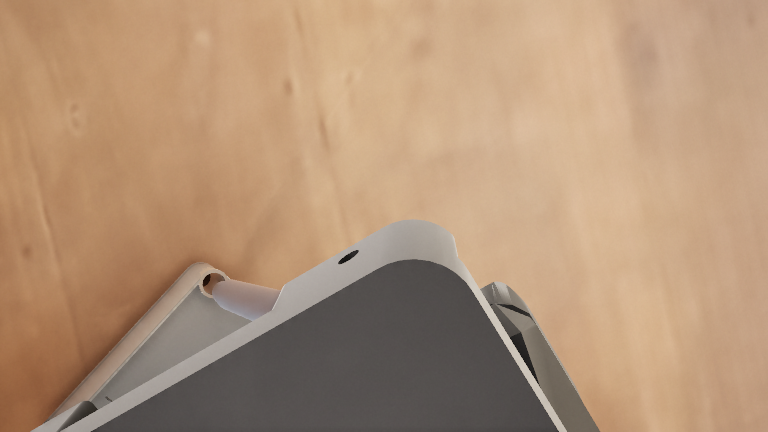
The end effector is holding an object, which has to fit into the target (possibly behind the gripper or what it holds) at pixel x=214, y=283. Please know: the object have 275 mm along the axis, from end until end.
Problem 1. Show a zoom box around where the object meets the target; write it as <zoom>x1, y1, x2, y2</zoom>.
<zoom>170, 250, 270, 350</zoom>
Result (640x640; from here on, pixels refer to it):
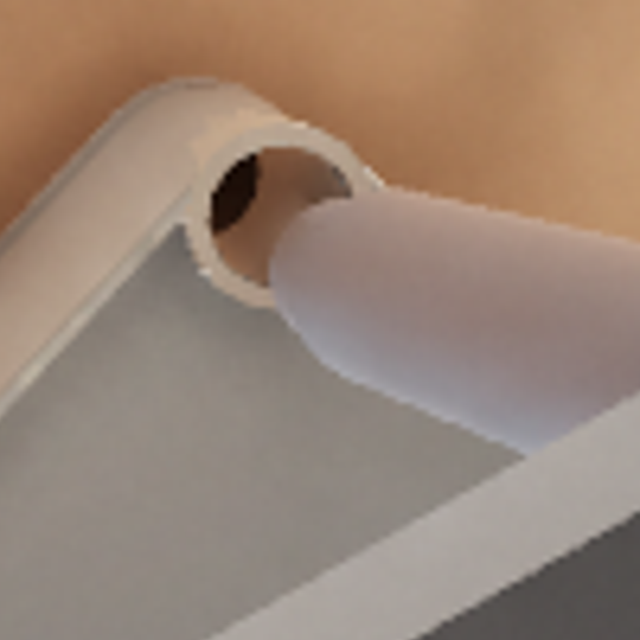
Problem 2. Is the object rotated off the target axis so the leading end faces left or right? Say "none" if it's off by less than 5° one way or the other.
none
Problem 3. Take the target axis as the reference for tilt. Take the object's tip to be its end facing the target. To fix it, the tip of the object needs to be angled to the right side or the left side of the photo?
It needs to be angled to the right side.
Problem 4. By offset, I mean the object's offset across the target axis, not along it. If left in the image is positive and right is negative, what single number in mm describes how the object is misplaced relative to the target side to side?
-2.0 mm
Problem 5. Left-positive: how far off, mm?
-2.0 mm
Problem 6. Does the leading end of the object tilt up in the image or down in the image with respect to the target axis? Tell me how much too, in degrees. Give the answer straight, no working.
Down, 1°
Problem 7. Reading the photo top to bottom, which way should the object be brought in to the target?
Toward the top
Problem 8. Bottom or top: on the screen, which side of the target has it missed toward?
bottom
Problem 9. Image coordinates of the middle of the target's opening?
(283, 216)
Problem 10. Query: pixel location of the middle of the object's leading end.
(343, 271)
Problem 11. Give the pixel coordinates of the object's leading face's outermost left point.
(268, 274)
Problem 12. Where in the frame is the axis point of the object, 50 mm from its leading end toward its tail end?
(478, 315)
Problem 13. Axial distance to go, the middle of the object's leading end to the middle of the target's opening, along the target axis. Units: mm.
Unclear when looking along the axis: probably 0 to 41 mm. A look from the side would help.
